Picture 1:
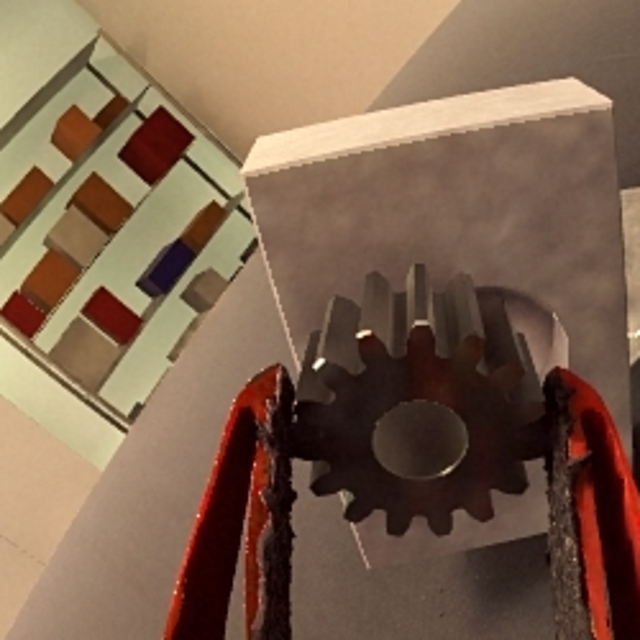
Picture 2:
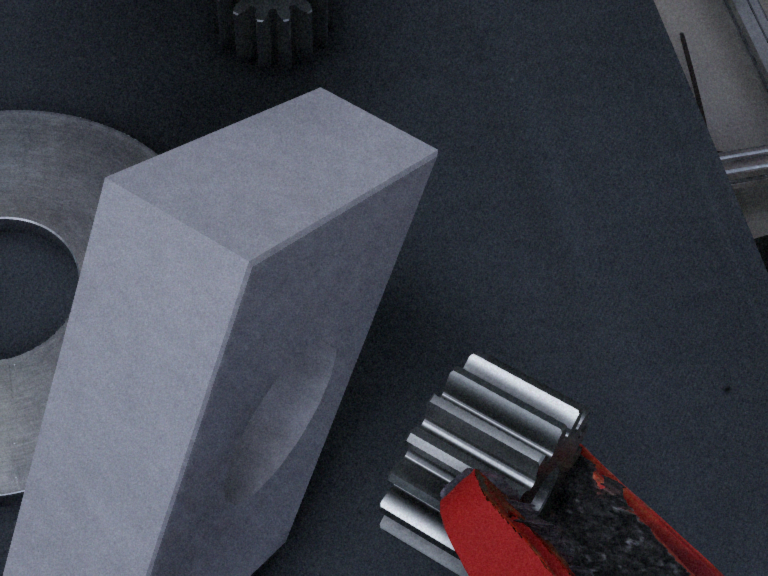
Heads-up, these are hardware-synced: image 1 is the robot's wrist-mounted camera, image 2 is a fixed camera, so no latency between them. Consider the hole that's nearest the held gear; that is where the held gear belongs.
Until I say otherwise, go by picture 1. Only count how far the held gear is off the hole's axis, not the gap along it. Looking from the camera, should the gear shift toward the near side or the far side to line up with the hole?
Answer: Far side
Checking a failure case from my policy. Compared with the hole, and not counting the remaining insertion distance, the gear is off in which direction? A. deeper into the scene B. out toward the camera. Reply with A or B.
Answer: B
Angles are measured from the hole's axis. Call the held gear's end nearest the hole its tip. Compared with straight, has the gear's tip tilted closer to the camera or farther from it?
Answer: Farther from the camera.
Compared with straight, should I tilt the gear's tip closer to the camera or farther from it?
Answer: Closer to the camera.
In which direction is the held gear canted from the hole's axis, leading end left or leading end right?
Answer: right
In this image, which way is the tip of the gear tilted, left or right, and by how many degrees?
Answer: Right, 3.1 degrees
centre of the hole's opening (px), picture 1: [483, 366]
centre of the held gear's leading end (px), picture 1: [416, 367]
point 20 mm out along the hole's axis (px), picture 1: [497, 411]
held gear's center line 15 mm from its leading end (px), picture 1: [418, 409]
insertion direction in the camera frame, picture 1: [-0.17, -0.48, 0.86]
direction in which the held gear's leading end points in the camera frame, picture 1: [-0.10, -0.44, 0.89]
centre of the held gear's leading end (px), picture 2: [434, 441]
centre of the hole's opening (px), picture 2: [282, 420]
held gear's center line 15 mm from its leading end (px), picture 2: [496, 477]
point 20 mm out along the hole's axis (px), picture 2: [353, 464]
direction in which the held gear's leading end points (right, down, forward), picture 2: [-0.83, -0.44, 0.33]
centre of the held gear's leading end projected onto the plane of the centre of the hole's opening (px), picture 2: [282, 350]
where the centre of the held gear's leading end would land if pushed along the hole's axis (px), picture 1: [403, 282]
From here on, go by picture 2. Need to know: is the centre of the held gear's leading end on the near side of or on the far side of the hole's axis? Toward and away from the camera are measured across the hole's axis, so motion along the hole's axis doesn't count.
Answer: near side
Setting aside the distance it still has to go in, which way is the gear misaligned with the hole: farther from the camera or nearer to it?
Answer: Nearer
